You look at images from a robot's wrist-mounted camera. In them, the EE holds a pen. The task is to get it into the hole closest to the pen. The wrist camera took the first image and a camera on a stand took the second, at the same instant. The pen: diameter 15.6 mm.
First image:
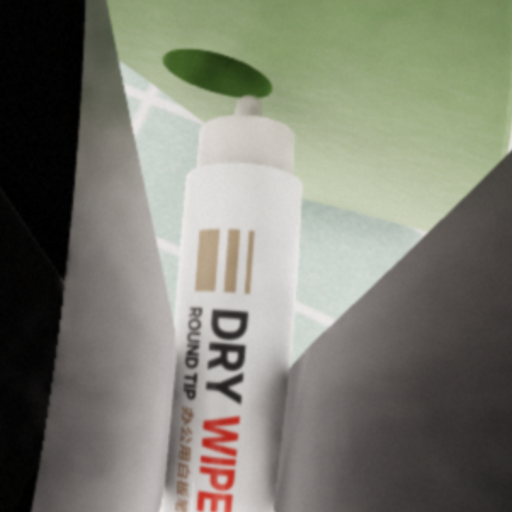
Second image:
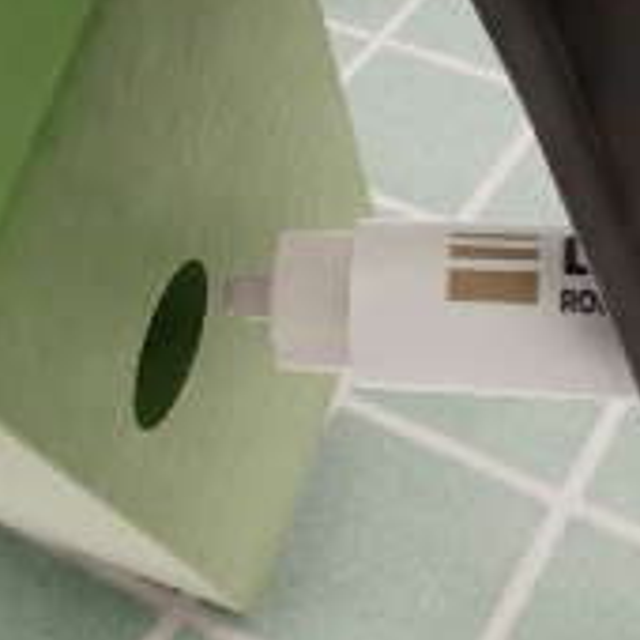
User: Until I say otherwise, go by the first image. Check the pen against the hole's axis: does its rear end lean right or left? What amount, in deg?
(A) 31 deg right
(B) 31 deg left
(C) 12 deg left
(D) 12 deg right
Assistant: D
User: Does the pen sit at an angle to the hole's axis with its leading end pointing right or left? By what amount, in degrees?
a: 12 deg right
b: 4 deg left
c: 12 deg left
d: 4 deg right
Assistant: c
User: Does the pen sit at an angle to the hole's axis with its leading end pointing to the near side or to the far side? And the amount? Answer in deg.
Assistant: far side, 9 deg
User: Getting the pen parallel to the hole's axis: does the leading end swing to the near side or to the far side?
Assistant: near side
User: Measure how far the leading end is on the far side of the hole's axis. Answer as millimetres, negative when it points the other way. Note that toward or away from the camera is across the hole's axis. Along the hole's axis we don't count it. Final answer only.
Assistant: -2.7
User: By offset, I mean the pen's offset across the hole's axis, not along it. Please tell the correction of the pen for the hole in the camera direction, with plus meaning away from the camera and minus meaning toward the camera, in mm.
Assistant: +2.7 mm
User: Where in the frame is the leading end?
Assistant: (250, 96)
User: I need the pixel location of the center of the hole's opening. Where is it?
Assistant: (217, 75)
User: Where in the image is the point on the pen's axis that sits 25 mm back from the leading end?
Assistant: (238, 266)
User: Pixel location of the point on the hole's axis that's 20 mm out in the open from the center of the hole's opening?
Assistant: (177, 199)
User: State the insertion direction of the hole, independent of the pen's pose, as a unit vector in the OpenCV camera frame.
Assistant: [0.29, -0.94, -0.19]
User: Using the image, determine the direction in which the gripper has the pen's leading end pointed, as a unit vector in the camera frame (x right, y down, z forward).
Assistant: [0.08, -1.00, -0.06]
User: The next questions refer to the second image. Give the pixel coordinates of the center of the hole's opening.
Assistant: (172, 345)
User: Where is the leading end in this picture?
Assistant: (222, 296)
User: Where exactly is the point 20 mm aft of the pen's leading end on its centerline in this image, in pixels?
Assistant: (435, 304)
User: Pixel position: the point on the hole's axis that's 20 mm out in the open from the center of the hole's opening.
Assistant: (375, 409)
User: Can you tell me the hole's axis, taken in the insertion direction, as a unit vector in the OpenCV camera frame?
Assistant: [-0.91, -0.26, 0.33]
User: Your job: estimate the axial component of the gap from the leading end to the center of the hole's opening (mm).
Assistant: 2.7 mm
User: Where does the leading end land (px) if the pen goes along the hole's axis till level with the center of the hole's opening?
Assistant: (196, 288)
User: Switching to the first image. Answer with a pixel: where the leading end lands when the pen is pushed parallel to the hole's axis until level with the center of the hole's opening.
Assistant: (255, 80)
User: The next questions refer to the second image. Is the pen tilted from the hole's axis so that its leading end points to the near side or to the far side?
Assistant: near side
